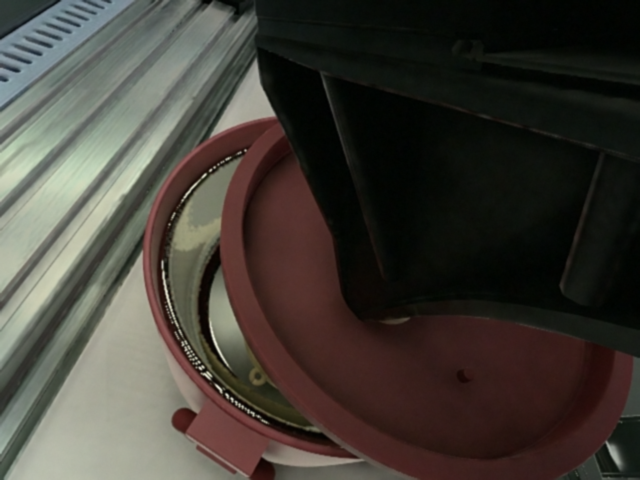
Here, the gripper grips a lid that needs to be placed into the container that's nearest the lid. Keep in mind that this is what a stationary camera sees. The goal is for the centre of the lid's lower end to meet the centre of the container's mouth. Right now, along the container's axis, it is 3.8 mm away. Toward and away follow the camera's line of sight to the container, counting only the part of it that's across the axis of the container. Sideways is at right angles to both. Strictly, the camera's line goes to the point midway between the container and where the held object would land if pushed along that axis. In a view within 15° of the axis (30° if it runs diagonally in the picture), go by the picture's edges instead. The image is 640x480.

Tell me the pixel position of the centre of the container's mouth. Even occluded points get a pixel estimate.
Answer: (348, 240)

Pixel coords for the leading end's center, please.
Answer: (417, 257)

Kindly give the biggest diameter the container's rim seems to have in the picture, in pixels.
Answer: 379 px

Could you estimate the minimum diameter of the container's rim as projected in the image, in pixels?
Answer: 310 px

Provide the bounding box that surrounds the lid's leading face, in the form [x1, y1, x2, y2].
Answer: [243, 136, 576, 460]

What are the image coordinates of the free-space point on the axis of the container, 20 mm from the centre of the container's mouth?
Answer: (366, 209)

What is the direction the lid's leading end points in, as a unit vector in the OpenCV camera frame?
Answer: [-0.23, 0.54, 0.81]

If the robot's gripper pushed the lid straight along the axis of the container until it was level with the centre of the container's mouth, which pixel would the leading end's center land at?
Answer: (413, 262)

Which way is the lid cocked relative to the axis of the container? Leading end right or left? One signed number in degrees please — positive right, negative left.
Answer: 1

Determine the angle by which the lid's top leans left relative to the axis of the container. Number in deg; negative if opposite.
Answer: 1
